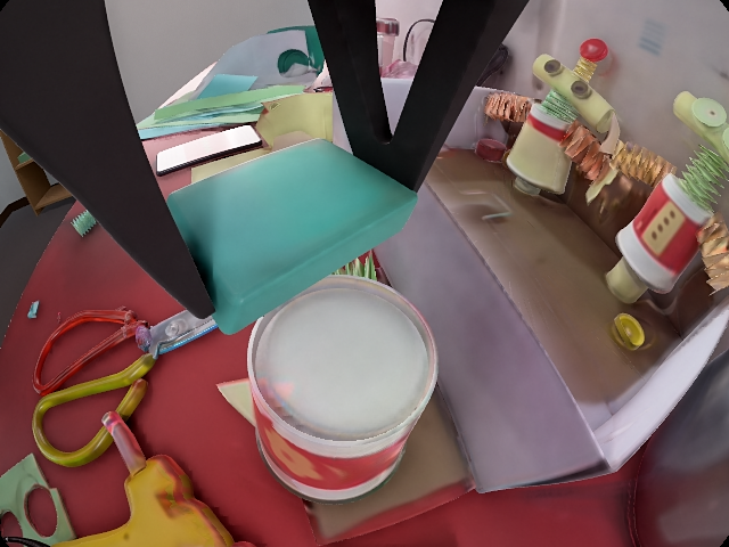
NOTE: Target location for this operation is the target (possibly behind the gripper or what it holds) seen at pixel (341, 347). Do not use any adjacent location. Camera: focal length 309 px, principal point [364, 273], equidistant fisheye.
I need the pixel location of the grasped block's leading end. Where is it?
[276, 225]
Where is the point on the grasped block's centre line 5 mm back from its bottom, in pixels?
[273, 207]
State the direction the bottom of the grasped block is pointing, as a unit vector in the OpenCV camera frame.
[-0.08, 0.66, 0.74]
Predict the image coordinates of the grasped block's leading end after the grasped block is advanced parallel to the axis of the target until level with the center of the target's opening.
[290, 304]
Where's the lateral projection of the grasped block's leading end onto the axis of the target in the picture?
[341, 271]
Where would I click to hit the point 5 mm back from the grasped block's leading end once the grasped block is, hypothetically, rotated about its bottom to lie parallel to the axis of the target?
[273, 207]
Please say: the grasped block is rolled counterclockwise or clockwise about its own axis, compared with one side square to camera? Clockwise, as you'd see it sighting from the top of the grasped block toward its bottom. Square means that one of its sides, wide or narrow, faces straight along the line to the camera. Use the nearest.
counterclockwise
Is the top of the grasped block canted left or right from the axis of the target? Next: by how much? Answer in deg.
right, 1°
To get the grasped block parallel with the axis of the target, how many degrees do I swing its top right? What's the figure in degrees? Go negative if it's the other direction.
-1
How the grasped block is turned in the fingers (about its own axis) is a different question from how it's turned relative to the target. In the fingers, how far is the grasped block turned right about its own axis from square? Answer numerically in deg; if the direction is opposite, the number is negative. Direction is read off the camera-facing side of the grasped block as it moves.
1
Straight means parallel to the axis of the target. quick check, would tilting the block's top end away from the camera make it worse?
no
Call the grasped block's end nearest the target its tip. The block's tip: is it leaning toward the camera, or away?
away
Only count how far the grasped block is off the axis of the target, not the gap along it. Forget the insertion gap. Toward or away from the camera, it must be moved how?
Toward the camera
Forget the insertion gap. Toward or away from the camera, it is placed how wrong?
Too far away from the camera
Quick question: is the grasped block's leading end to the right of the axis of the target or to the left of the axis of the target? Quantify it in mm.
left, 13 mm
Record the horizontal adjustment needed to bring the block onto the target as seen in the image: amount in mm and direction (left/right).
13 mm right
